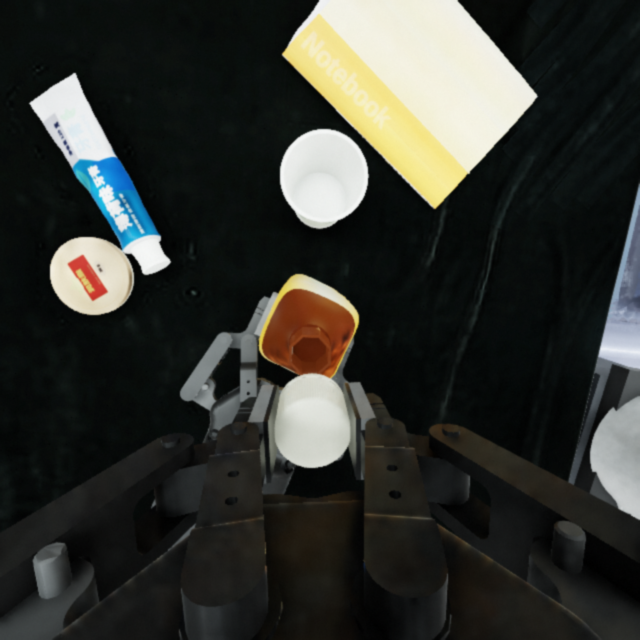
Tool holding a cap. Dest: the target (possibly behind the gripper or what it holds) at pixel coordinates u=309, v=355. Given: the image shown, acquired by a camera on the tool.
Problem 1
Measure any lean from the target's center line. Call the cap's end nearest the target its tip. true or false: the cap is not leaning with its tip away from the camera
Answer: true
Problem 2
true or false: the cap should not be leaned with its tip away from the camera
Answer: false
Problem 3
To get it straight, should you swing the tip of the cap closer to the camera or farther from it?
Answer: farther
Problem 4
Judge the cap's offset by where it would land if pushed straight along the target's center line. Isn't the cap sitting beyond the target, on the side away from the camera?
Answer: Yes
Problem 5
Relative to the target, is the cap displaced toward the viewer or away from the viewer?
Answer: Away from the viewer
